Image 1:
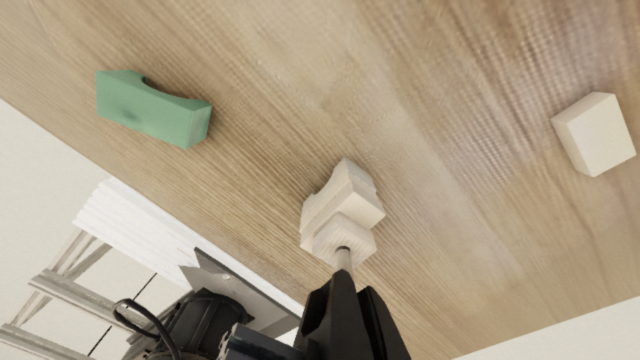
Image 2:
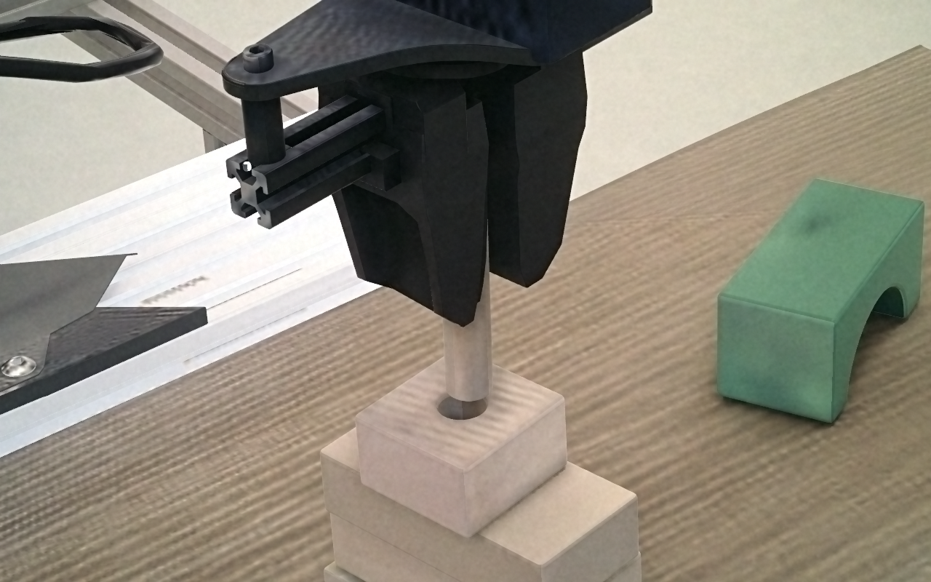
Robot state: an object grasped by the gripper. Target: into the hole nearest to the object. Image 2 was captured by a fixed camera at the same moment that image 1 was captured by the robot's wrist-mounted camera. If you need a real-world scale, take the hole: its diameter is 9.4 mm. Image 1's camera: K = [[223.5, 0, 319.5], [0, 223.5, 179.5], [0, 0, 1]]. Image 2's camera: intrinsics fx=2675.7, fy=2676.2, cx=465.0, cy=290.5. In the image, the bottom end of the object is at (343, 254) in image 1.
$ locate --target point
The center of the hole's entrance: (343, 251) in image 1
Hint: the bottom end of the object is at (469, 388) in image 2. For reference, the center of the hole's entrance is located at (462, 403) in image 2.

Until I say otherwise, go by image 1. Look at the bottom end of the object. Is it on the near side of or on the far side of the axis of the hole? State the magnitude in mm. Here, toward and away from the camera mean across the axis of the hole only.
Near side, 1.6 mm

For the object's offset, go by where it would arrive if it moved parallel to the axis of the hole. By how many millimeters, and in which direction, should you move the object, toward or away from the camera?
1.6 mm away from the camera

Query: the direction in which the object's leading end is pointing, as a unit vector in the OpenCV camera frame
[0.02, -0.45, 0.89]

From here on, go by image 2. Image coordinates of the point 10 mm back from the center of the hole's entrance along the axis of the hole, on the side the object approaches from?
(459, 361)

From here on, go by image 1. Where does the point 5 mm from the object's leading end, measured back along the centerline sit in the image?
(343, 260)

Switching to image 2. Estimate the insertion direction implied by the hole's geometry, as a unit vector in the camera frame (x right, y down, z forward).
[0.05, 0.84, 0.54]

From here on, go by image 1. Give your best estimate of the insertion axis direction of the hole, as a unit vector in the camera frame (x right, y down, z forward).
[0.03, -0.46, 0.89]

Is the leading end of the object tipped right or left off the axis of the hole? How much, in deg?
Left, 1 degree

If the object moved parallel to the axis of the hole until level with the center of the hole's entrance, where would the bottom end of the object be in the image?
(342, 250)

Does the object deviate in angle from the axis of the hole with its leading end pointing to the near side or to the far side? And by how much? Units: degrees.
Far side, 1 degree

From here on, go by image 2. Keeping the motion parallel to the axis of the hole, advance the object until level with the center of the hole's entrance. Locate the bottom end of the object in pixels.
(470, 403)

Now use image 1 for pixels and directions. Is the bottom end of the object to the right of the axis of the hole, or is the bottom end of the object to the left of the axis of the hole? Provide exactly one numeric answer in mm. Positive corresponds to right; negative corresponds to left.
-0.1

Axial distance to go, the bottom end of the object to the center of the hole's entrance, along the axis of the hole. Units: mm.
3.4 mm

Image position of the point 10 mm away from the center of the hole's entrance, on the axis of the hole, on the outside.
(344, 264)

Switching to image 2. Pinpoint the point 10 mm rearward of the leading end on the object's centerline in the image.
(467, 345)
